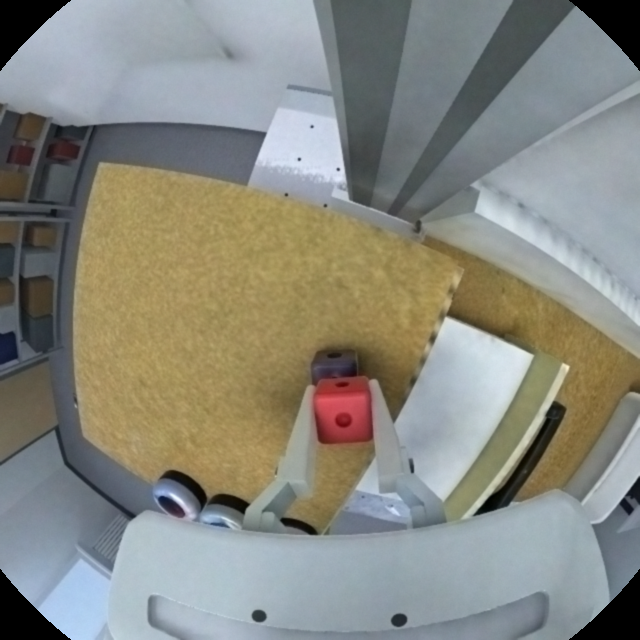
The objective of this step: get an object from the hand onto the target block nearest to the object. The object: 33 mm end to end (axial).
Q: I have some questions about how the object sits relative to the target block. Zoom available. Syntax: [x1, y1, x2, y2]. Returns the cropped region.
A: [270, 320, 410, 460]
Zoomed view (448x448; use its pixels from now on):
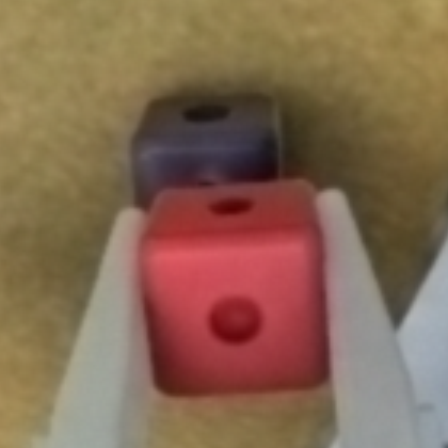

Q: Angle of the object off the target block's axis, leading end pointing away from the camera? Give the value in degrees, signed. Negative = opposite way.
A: +7

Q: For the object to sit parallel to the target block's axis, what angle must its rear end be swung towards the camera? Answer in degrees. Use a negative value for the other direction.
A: -7

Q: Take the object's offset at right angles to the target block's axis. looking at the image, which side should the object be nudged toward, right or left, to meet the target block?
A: left

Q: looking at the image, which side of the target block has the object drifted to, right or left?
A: right

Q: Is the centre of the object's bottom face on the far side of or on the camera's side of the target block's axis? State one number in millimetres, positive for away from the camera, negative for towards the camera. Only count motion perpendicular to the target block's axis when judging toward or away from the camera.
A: +2.7

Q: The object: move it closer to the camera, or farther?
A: Closer

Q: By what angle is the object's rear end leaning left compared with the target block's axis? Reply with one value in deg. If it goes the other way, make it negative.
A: 0

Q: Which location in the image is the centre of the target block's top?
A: [205, 207]

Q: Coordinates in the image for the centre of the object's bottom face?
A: [240, 255]

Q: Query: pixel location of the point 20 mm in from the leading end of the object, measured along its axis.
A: [237, 292]

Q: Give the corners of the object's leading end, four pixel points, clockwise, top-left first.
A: [156, 188], [311, 176], [320, 317], [172, 327]

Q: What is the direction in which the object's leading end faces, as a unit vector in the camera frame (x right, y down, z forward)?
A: [0.11, -0.08, 0.99]

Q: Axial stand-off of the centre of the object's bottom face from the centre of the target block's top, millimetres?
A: 15.8 mm

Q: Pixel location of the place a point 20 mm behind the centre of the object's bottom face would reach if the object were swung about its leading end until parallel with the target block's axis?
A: [235, 303]

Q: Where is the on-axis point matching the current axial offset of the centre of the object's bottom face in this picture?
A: [199, 238]

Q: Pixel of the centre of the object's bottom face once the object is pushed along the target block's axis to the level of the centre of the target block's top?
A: [243, 223]
